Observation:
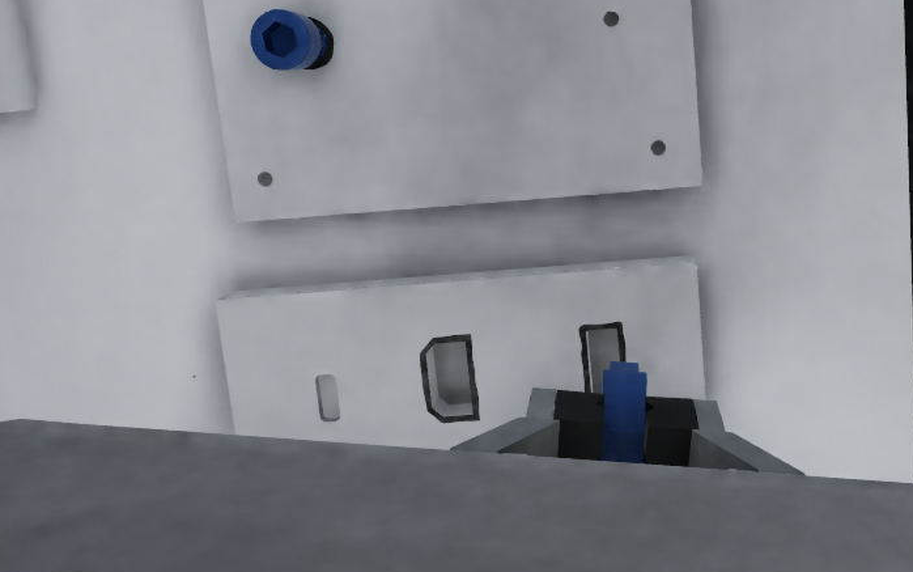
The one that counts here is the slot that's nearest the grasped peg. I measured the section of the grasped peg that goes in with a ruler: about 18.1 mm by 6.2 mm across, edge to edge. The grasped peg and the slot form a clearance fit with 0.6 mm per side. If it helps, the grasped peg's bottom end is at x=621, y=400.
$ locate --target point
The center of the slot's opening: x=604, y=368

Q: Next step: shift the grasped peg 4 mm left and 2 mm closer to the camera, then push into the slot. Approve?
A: Not yet. Swing the grasped peg's rear end 4 degrees closer to the camera, pivoting on its leading end. Turn it 8 degrees counterclockwise, as seen from its rear end. Then make that move, and guide it straight in.
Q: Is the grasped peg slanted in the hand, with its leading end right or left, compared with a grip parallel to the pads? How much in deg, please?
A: Right, 1 degree
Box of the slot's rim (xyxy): [585, 328, 623, 408]
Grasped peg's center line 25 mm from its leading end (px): x=621, y=453
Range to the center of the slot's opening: 21.8 cm
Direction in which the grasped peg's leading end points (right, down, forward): [0.01, -0.22, 0.98]
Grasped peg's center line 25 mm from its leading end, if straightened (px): x=622, y=445
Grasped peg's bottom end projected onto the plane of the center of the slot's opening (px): x=621, y=377
